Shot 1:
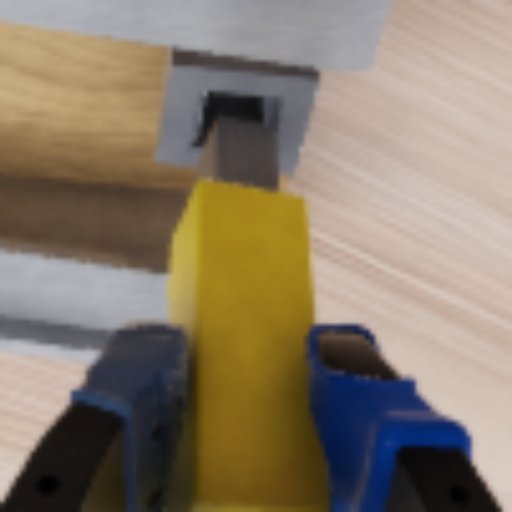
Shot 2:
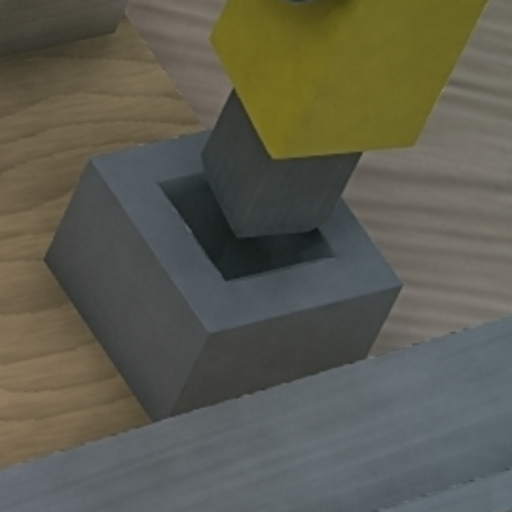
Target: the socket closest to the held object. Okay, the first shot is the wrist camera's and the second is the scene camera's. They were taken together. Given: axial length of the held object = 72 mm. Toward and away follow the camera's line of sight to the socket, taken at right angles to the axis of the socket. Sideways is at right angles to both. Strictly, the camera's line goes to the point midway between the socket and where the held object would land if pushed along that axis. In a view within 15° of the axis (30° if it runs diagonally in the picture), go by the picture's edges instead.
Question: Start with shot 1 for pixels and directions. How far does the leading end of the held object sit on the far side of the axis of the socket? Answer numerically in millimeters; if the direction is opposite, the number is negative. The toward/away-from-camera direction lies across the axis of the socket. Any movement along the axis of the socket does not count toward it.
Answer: 0.2

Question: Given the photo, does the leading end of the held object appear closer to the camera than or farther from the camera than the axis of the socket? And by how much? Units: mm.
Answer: Farther, 0.2 mm

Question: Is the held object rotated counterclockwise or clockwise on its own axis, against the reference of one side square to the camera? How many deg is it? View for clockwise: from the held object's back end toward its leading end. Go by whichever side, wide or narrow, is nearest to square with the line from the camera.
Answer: Hard to tell from this view: probably between 23° clockwise and 6° counterclockwise. A closer look or another angle would help.

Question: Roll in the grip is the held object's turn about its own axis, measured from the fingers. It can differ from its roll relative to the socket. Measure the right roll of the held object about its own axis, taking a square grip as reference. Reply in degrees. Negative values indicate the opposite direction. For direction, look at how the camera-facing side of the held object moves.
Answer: 14

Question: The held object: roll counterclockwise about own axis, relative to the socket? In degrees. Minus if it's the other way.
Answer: -8
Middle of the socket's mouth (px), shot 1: (235, 123)
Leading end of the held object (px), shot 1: (236, 135)
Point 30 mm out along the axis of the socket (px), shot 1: (237, 259)
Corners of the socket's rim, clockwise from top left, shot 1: (202, 92), (281, 100), (268, 152), (192, 145)
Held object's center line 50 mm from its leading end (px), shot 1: (241, 390)
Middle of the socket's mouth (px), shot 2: (247, 220)
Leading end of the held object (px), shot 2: (256, 204)
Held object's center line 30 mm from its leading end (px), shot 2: (344, 26)
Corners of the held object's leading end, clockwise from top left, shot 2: (197, 173), (278, 166), (315, 235), (233, 243)
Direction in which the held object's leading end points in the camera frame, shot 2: [-0.28, 0.64, 0.71]
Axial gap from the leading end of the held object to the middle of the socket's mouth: 2.8 mm
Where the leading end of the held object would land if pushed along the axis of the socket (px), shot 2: (248, 220)
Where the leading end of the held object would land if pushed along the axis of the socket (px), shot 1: (236, 124)
